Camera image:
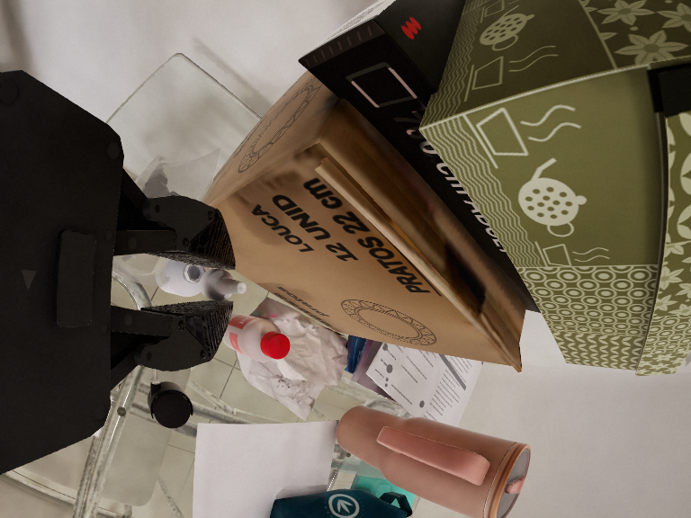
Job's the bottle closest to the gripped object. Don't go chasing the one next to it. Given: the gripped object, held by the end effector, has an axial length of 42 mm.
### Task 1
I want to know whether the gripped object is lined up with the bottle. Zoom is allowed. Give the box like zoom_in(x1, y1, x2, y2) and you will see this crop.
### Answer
zoom_in(140, 240, 240, 340)
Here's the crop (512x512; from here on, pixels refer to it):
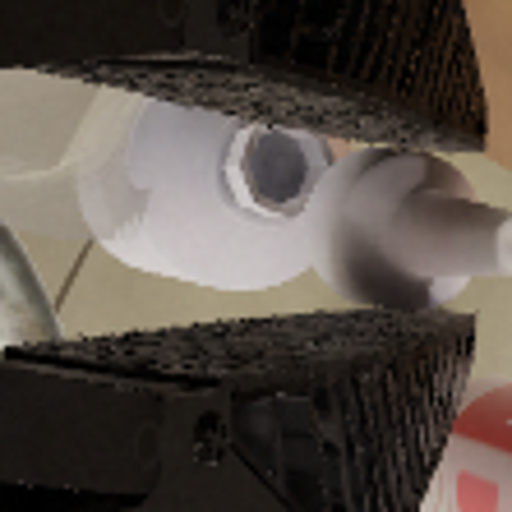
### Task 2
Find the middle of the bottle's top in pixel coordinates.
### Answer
(288, 165)
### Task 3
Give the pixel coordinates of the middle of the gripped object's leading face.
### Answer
(373, 226)
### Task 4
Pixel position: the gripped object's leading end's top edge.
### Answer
(375, 147)
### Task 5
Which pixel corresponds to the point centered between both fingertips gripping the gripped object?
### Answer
(448, 231)
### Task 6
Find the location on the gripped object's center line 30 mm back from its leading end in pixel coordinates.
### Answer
(472, 238)
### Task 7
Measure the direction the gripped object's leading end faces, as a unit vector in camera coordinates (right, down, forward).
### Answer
[-0.71, 0.02, 0.71]
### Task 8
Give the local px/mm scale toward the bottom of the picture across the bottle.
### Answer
7.1
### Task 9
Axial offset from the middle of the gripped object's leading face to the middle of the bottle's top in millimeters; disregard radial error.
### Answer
Unclear when looking along the axis: probably 25 to 50 mm. A look from the side would settle it.
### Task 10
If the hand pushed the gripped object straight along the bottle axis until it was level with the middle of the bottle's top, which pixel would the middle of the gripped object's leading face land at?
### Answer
(305, 224)
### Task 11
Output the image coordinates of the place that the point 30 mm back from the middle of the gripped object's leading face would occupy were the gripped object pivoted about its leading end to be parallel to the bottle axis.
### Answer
(451, 229)
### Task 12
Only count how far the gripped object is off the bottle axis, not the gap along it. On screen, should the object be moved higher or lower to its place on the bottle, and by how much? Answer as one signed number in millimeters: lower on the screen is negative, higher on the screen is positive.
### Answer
+8.2 mm
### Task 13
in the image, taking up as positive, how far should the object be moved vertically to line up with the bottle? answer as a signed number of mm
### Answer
+8.2 mm
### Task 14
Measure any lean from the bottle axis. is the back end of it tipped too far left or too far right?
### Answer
right
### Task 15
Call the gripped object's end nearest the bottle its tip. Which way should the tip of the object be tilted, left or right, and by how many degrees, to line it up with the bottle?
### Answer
Right, 4.8 degrees
